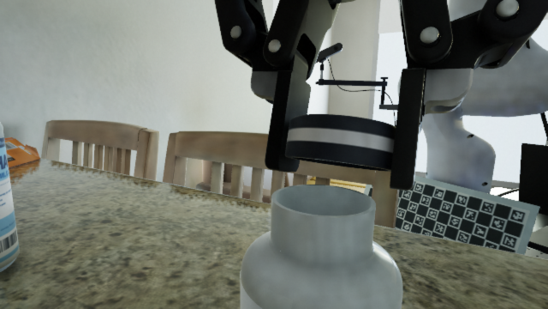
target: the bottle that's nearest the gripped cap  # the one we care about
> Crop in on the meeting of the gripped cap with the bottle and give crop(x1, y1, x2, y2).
crop(240, 79, 470, 309)
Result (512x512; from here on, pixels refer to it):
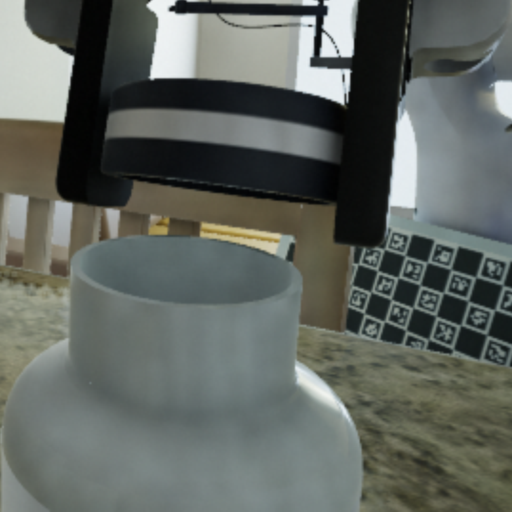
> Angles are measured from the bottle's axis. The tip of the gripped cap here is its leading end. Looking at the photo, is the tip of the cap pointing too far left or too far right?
It's pointing too far left.
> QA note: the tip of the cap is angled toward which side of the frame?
Left
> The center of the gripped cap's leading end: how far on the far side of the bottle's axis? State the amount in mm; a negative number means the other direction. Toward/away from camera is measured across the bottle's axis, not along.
19.2
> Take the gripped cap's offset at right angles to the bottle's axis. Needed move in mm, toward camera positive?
19.2 mm
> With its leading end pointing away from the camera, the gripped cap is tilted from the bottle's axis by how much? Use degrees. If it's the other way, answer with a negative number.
-13
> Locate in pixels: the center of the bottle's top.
[183, 265]
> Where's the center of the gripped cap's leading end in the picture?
[218, 189]
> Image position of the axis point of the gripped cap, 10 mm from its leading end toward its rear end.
[226, 129]
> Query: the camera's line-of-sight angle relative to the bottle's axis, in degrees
72°
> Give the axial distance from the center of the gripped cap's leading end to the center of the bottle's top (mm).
7.2 mm
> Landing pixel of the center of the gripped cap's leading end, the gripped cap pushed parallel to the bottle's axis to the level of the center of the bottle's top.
[216, 232]
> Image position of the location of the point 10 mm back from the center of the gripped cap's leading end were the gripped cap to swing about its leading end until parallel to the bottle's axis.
[222, 129]
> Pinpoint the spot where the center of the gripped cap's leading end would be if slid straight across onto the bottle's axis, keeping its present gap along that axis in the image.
[186, 214]
